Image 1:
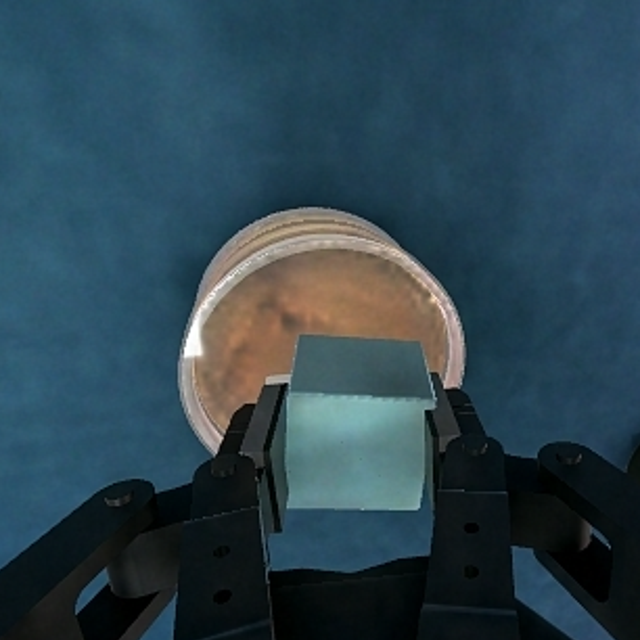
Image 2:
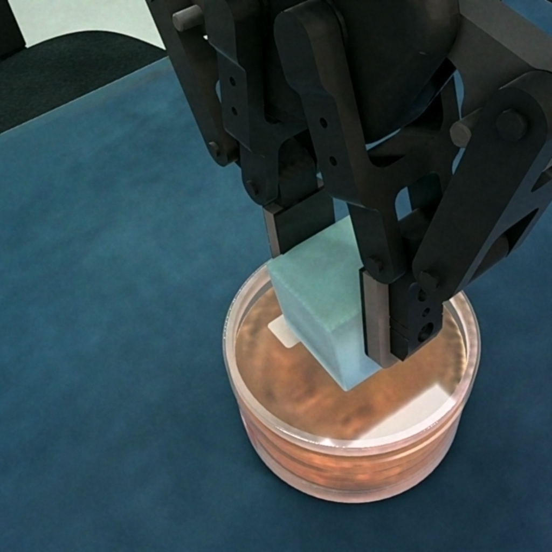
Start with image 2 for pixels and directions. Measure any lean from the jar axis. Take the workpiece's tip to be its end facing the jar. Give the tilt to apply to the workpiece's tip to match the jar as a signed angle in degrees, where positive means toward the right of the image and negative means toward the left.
-9°
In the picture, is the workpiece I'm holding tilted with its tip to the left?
No
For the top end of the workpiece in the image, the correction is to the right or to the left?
right
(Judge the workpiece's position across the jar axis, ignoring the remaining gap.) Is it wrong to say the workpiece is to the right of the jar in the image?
No
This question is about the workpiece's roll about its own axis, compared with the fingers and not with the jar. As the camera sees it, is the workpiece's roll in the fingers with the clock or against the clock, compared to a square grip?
with the clock
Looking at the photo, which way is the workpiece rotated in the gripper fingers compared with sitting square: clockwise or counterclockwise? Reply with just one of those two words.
clockwise
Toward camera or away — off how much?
4.9 mm toward the camera.
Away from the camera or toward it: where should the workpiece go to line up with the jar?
Away from it
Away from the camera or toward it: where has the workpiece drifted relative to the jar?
Toward it
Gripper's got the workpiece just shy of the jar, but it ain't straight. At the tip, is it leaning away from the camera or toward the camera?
Toward
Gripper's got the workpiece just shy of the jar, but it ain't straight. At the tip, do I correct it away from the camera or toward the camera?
Away
